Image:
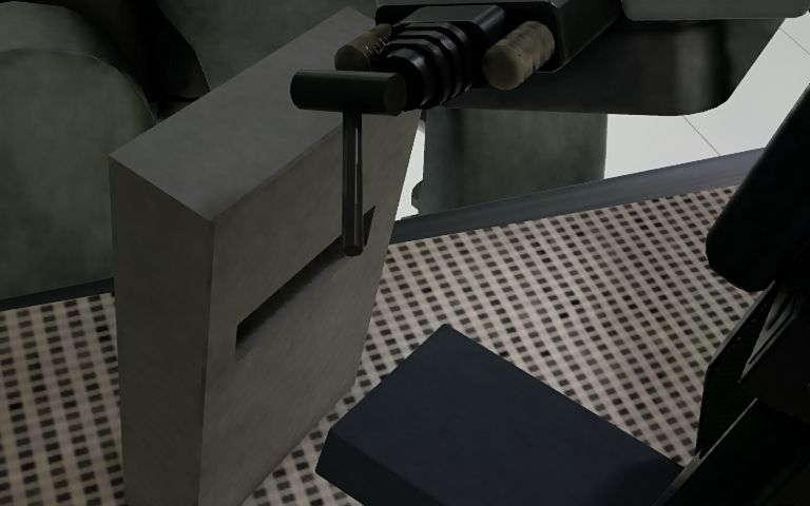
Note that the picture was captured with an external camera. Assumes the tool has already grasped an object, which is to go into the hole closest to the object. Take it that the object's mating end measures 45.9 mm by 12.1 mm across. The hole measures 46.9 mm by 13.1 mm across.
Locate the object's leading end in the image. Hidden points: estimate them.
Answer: (383, 391)

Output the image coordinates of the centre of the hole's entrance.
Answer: (308, 281)

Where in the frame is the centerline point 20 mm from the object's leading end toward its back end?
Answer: (465, 445)

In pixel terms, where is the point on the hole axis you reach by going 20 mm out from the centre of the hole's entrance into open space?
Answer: (384, 330)

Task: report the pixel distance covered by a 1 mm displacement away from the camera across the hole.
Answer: 1.6

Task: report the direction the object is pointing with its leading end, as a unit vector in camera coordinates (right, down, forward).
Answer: [-0.82, -0.50, 0.28]

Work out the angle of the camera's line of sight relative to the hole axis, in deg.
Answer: 69.9

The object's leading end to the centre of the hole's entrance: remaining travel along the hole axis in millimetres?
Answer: 26.9 mm

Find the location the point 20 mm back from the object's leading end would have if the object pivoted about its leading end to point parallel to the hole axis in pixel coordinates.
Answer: (465, 446)

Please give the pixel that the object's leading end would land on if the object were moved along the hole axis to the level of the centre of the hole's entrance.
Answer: (280, 322)

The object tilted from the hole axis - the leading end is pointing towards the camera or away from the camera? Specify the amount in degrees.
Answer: 0.4° away

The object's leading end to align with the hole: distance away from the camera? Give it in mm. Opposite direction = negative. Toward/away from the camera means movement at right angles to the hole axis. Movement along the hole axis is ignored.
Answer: 0.0

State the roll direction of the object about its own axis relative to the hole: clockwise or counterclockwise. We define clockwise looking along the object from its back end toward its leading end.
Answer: clockwise

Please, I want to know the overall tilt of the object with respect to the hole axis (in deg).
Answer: 0.6
